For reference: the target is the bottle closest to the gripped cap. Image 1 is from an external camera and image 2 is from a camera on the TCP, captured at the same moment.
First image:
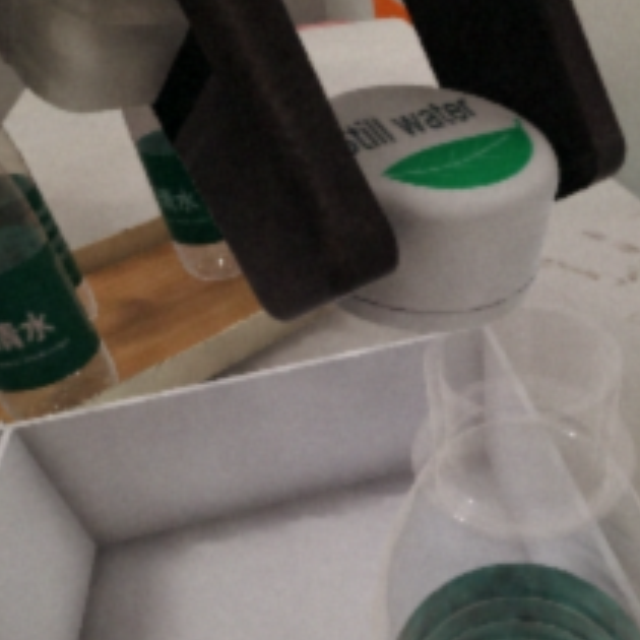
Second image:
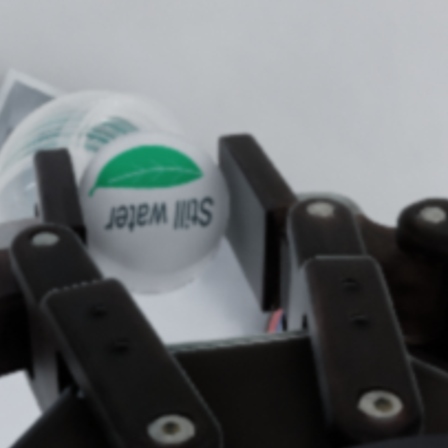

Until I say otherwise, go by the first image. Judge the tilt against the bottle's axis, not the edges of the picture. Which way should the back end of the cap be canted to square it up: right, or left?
It should be canted left.

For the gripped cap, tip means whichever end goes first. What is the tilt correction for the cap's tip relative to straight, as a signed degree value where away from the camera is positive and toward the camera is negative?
-6.6°

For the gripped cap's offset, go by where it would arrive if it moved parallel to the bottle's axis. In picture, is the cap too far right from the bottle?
No

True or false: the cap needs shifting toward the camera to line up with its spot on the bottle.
True

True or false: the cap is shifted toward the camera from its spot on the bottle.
False
